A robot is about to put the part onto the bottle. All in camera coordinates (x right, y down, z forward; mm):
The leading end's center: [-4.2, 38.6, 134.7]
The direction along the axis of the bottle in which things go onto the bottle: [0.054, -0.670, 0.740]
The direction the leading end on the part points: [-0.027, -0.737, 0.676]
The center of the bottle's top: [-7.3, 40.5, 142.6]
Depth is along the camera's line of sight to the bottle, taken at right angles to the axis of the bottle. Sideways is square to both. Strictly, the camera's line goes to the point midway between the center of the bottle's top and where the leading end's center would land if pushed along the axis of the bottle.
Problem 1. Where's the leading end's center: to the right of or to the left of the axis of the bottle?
right

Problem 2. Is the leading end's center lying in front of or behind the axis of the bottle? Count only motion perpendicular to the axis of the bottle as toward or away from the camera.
in front

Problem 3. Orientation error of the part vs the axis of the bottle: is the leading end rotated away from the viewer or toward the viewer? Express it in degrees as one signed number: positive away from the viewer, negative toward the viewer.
-5

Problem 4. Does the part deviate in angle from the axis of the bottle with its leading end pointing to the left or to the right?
left
